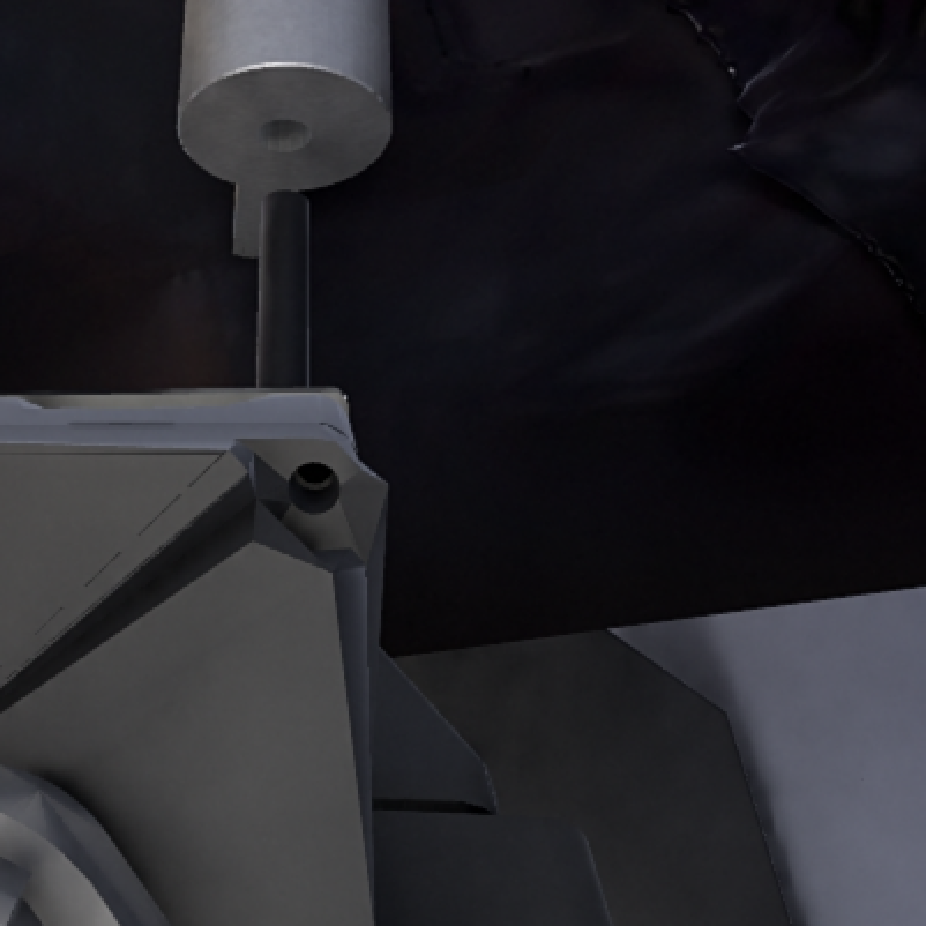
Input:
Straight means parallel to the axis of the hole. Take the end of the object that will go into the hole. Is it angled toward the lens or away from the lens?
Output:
Away from the lens
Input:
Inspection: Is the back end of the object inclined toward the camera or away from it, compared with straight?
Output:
The back end is inclined 4° toward the camera.
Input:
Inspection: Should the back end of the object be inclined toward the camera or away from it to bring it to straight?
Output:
The back end should be inclined 4° away from the camera.
